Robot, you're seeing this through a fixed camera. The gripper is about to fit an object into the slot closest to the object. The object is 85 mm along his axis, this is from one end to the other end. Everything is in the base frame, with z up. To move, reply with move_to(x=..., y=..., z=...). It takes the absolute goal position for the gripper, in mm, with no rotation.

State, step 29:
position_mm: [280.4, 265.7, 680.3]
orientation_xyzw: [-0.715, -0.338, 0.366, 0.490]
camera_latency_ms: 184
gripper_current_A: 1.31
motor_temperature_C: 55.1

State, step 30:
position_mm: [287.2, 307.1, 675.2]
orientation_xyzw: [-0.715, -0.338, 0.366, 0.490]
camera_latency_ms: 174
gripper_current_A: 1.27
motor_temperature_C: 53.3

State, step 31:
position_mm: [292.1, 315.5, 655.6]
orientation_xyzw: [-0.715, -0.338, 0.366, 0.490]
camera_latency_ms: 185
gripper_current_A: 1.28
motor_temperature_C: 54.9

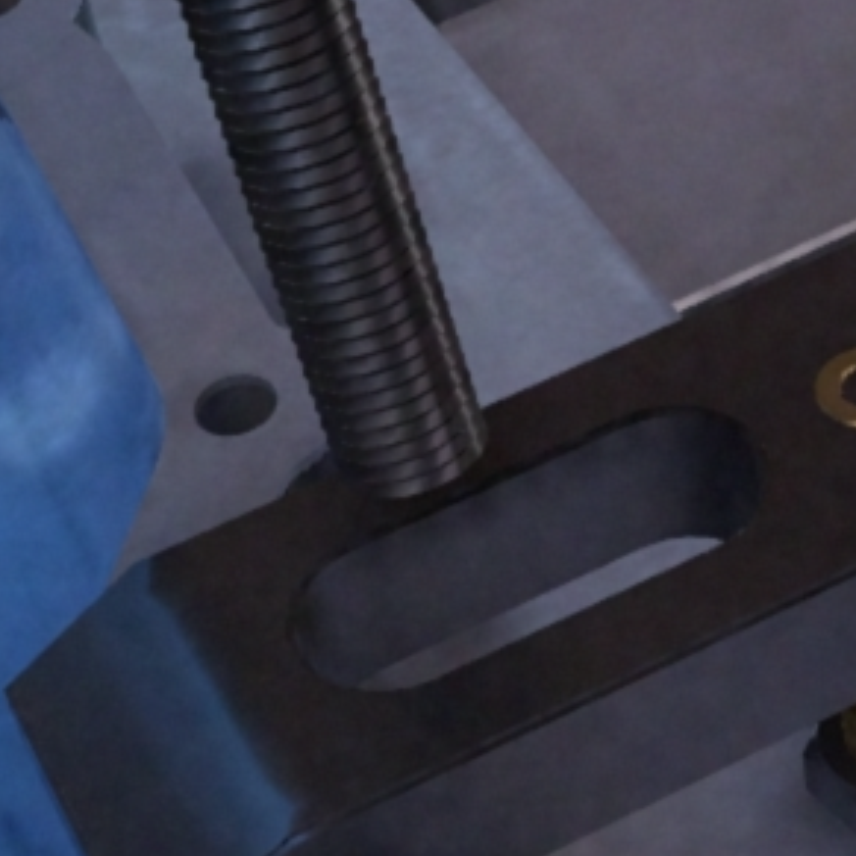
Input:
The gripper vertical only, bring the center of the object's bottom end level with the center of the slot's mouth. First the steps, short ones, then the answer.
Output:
Now at [292.1, 315.5, 655.6]
Move by [0.0, 0.0, -11.2]
x: 292.1 + 0.0 = 292.1
y: 315.5 + 0.0 = 315.5
z: 655.6 - 11.2 = 644.4
Final answer: move_to(x=292.1, y=315.5, z=644.4)

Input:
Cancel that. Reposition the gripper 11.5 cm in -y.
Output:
move_to(x=292.1, y=200.5, z=655.6)
